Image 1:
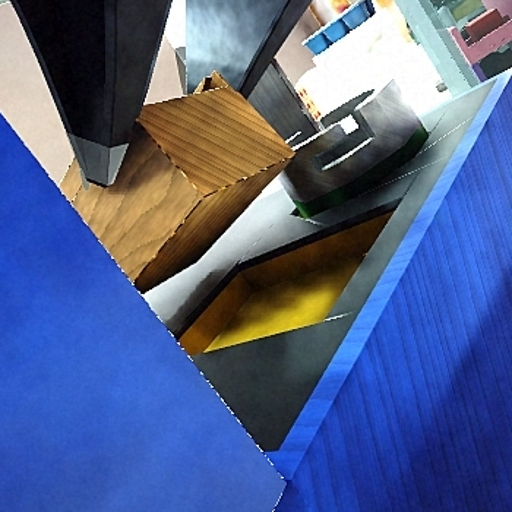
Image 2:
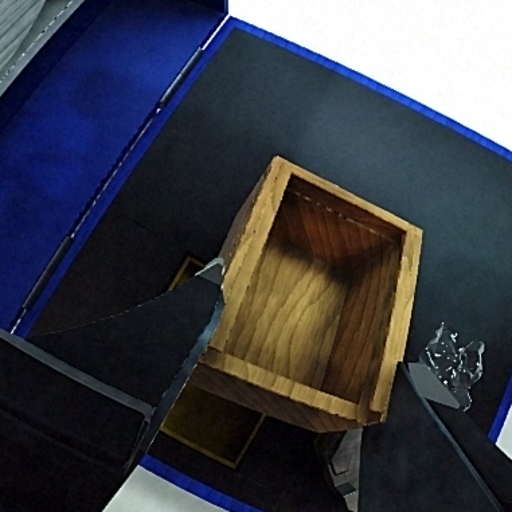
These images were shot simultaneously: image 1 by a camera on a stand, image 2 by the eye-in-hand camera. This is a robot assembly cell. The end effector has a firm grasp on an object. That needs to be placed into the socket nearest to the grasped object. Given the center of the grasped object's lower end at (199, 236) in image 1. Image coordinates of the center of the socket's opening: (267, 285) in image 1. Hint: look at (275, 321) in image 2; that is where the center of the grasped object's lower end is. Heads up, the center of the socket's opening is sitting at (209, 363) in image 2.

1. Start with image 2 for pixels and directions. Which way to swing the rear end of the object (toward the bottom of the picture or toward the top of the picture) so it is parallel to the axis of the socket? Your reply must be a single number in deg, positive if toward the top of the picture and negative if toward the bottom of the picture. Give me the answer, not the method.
-11
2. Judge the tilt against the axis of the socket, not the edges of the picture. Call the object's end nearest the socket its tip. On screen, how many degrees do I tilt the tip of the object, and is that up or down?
11°, up
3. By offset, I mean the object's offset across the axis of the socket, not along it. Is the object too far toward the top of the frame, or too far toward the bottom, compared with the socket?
Too far toward the top
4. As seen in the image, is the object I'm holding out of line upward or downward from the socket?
upward
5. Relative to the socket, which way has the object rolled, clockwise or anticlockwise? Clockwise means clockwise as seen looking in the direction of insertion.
Anticlockwise
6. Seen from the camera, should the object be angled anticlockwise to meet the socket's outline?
No
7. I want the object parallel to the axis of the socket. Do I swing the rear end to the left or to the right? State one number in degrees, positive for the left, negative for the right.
16
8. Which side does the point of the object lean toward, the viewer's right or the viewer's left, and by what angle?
The viewer's left, 16°
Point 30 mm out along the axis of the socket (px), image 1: (197, 185)
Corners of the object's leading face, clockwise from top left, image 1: (204, 197), (297, 154), (197, 262), (104, 317)
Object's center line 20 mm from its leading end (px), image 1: (155, 184)
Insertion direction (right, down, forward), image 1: [0.58, 0.81, 0.13]
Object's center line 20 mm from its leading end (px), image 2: (305, 301)
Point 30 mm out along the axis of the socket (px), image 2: (205, 365)
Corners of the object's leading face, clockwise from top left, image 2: (236, 214), (361, 274), (319, 433), (165, 372)
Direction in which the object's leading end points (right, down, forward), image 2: [-0.31, 0.57, 0.76]
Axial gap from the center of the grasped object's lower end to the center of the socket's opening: 16 mm
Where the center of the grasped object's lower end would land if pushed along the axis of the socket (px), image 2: (270, 324)
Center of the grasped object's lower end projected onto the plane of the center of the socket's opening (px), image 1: (232, 282)
